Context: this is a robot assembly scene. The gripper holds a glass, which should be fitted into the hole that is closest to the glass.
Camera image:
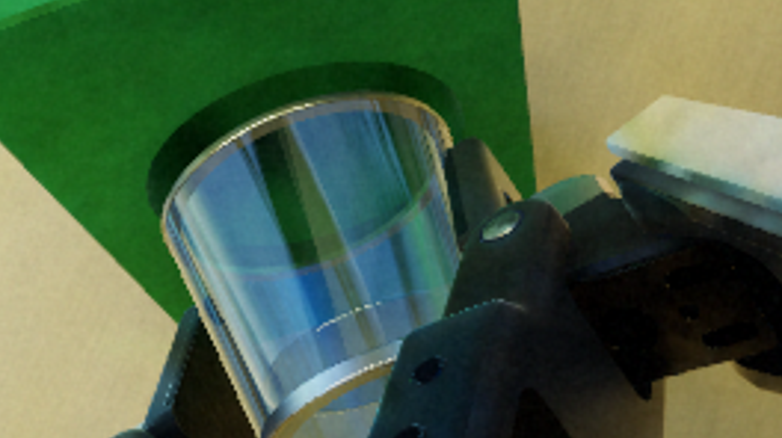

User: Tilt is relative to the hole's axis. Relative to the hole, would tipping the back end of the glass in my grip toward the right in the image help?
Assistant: No

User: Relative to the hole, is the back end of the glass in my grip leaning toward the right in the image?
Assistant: Yes

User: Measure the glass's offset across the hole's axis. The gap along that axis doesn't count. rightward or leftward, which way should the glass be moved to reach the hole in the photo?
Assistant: rightward

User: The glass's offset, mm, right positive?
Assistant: -1.1 mm

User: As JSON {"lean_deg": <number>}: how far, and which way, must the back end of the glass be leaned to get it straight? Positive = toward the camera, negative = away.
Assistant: {"lean_deg": -3}

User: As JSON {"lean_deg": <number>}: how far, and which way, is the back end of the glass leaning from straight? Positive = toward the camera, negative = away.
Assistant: {"lean_deg": 3}
